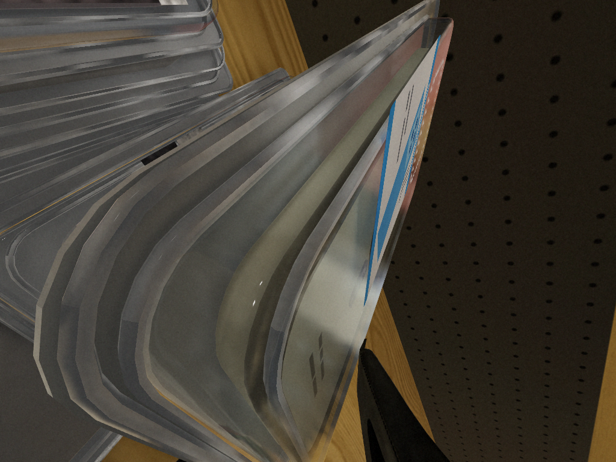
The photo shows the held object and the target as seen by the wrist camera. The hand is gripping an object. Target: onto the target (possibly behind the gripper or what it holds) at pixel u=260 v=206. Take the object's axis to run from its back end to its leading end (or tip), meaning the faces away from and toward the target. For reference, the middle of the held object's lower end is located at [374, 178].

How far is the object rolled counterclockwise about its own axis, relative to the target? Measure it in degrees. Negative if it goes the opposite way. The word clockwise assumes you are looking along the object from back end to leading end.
1
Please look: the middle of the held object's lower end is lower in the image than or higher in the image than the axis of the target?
higher
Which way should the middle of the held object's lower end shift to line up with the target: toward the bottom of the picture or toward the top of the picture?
down
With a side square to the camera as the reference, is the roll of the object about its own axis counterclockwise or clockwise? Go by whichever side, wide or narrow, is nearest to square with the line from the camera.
counterclockwise
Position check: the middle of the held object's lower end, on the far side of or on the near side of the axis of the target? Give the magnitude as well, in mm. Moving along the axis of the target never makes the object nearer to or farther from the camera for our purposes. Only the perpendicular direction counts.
8.0 mm to the far side
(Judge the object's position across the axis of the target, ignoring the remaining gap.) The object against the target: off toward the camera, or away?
away
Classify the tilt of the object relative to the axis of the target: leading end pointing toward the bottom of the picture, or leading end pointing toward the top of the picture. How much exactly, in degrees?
20° up
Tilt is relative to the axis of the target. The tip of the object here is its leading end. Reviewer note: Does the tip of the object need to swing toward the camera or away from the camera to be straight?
The tip needs to swing 10° away from the camera.
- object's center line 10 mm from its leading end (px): [398, 182]
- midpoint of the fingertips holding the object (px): [312, 361]
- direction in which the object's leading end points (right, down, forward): [-0.90, -0.25, 0.36]
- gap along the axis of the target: 60.3 mm
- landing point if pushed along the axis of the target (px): [269, 197]
